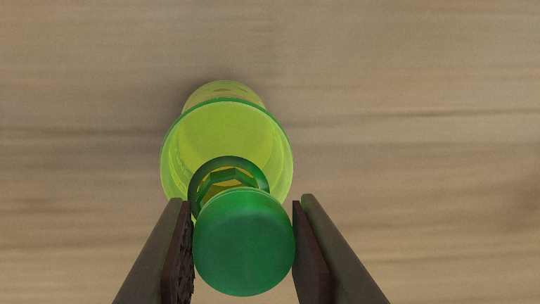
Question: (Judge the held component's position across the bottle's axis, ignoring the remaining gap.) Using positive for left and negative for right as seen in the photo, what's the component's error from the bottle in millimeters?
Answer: -3.7 mm
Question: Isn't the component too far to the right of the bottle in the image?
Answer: Yes
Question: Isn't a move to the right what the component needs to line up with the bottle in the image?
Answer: No
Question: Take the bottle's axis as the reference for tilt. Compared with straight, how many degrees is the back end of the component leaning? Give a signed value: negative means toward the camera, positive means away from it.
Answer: +5°
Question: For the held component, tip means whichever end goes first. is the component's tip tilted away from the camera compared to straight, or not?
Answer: no
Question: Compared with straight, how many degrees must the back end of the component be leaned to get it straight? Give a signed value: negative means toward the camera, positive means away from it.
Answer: -5°
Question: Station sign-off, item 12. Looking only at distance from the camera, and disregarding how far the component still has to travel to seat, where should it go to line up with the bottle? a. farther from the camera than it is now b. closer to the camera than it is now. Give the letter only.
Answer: a
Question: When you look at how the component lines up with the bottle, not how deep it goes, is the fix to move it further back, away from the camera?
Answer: Yes
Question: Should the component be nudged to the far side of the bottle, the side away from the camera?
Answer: Yes
